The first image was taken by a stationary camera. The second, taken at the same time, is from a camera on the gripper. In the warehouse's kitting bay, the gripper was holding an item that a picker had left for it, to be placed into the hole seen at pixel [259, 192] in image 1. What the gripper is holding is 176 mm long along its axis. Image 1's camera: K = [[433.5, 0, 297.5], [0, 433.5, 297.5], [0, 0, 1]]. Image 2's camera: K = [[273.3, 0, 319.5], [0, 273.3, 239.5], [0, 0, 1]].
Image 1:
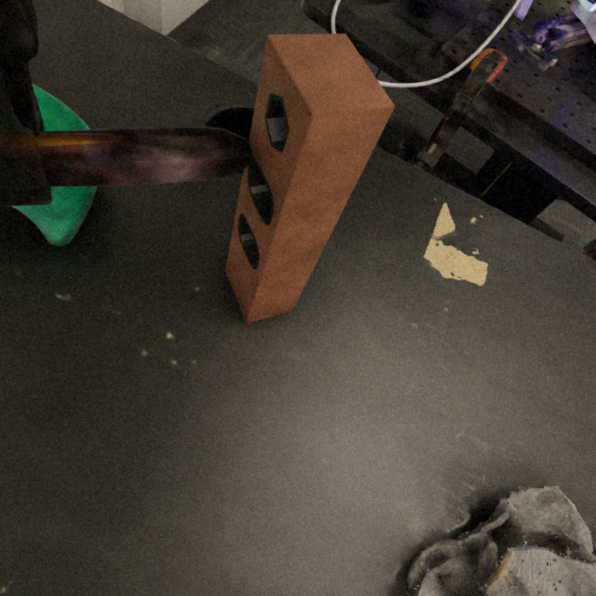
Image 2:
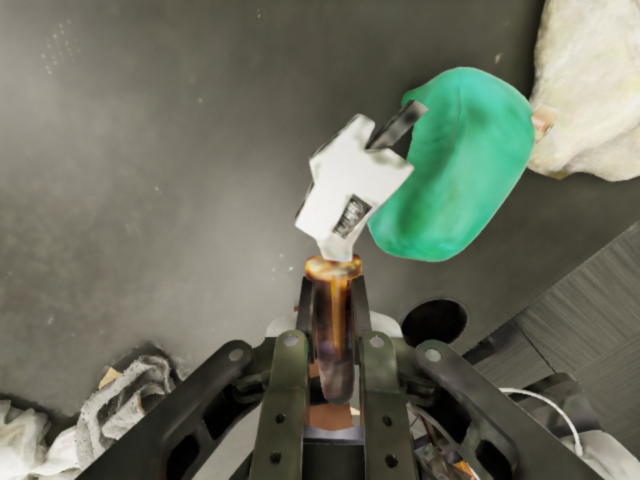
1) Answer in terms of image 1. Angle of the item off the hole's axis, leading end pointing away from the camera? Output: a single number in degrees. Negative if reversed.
-3
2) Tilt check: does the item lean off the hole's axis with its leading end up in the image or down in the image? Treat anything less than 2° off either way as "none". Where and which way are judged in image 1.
down
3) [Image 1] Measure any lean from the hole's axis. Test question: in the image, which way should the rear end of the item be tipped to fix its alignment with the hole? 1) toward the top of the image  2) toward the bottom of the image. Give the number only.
2
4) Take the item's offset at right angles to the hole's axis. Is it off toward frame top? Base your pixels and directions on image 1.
Yes
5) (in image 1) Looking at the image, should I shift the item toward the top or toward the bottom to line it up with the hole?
Shift it toward the bottom of the image.
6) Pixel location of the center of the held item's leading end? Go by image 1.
x=248, y=152
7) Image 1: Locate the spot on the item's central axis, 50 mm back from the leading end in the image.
x=121, y=154
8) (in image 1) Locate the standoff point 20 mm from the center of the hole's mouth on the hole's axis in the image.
x=215, y=199
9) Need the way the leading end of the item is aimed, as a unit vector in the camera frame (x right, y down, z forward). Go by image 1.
[0.92, -0.14, 0.36]
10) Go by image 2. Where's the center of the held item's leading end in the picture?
x=339, y=399
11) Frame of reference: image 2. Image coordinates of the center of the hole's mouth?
x=319, y=389
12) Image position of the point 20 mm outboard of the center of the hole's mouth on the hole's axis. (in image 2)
x=314, y=370
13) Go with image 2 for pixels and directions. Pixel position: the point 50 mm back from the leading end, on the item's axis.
x=337, y=346
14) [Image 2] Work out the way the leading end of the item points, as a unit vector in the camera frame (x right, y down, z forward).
[0.05, 0.89, 0.46]
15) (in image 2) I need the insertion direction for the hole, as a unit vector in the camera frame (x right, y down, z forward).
[0.16, 0.89, 0.44]
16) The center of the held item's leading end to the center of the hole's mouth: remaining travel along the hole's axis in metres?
0.002 m
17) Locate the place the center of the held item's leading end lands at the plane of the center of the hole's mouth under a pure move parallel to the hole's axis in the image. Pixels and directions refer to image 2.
x=339, y=402
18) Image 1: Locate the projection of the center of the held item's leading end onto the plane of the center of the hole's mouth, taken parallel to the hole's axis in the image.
x=253, y=151
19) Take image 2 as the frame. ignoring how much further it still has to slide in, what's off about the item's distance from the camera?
it's too close
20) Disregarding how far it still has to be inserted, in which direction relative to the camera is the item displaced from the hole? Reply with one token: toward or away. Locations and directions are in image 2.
toward
